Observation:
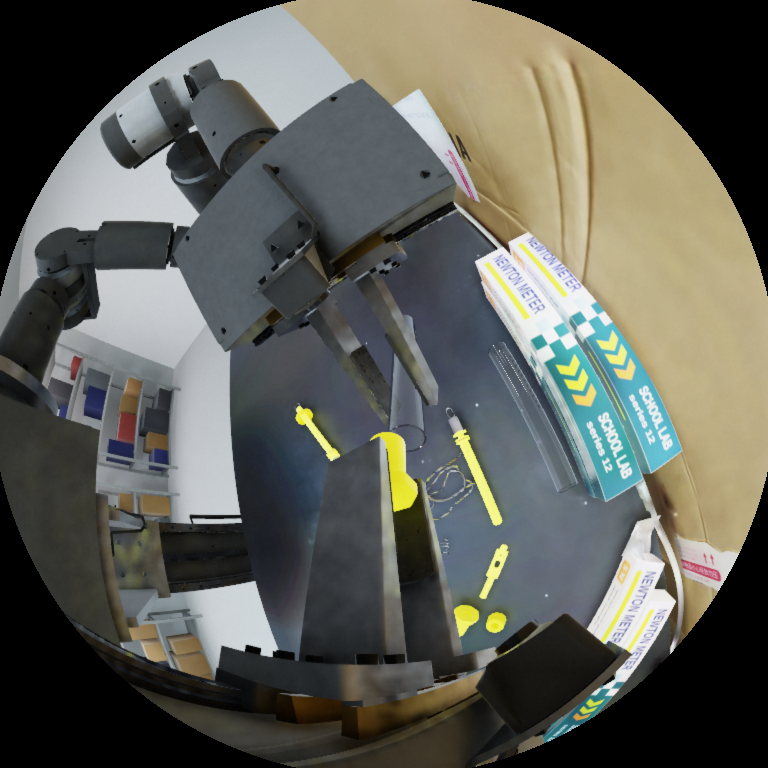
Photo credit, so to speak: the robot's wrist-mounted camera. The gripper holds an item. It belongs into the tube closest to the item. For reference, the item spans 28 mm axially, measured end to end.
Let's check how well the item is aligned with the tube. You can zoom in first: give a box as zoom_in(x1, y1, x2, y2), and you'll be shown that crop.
zoom_in(320, 370, 440, 490)
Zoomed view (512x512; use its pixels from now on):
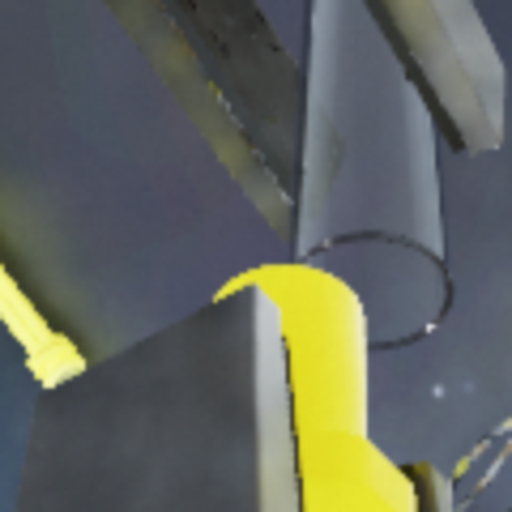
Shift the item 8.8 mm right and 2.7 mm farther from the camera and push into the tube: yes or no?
Yes. It's already straight, so go ahead.
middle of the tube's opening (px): [369, 296]
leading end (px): [287, 316]
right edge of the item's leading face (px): [363, 317]
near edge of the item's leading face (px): [287, 262]
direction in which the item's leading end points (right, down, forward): [0.04, -0.56, 0.82]
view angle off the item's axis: 47°
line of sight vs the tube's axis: 46°
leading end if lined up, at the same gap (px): [369, 335]
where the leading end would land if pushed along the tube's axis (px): [290, 278]
